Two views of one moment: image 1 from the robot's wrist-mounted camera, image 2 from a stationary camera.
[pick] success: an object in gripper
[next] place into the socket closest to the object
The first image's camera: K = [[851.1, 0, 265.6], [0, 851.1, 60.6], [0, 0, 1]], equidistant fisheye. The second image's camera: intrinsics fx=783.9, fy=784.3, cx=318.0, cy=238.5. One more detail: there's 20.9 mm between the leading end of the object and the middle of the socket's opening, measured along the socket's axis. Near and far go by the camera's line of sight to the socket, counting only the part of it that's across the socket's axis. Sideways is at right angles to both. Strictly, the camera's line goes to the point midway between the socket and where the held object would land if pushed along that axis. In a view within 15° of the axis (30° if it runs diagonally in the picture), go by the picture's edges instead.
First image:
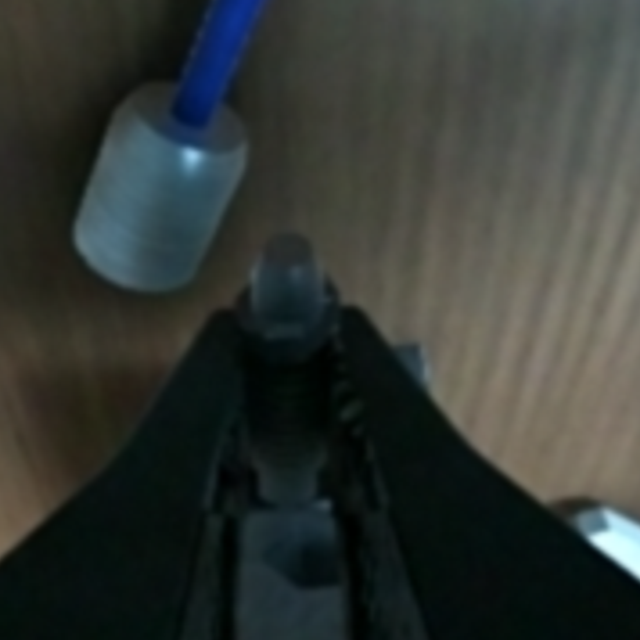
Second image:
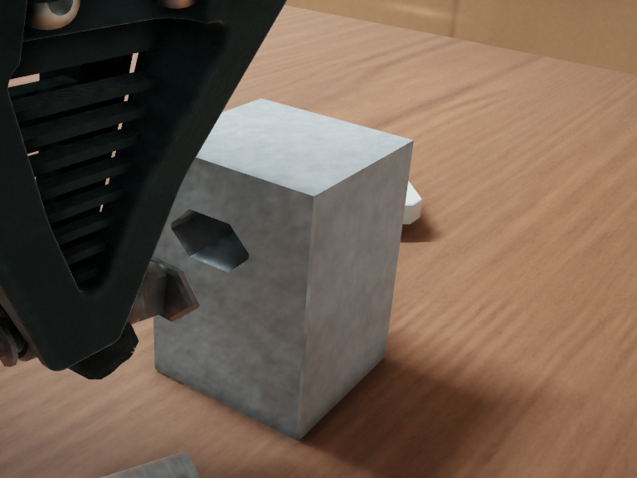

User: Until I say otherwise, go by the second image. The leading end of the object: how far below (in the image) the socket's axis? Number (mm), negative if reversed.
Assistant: 3.6

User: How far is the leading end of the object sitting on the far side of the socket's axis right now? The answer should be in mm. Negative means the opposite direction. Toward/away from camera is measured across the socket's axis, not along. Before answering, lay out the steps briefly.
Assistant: The second image: leading end at (163, 284), socket at (208, 240)
The first image: leading end at (287, 479), socket at (337, 552)
Let g be the gap along the axis, d the offset away from the second image's camera, and s the offset downward in the second image
s ≈ 3.6 mm
In the second image it looks 12.2 mm out along the axis: 0.73 g + 0.68 d - 0.01 s = 12.2
In the first image it looks -5.8 mm across the axis (right is positive): 0.78 d - 0.63 s = -5.8
Solving: g = 21.0 mm, d = -4.5 mm
Answer: -4.5

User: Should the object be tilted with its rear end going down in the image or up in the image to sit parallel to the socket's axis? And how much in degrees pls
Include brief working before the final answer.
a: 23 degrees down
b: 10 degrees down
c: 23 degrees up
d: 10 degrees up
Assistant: Leading end at (163, 284)
30 mm back along its center line: (34, 325)
If it were straight, that would be at (44, 352)
The difference has a component of 28.9 px up in the image
At about 5.77 px/mm, that's 28.9 / 5.77 = 5.0 mm
Its rear end leans asin(5.0 / 30) = 10° that way, so its leading end points down in the image
Answer: b
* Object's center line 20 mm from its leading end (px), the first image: (287, 401)
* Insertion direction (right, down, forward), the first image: [0.10, 0.89, 0.44]
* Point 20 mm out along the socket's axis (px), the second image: (146, 274)
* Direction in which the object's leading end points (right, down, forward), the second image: [0.59, -0.19, 0.78]
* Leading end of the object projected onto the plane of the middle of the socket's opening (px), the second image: (228, 247)
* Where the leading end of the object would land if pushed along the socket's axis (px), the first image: (298, 556)
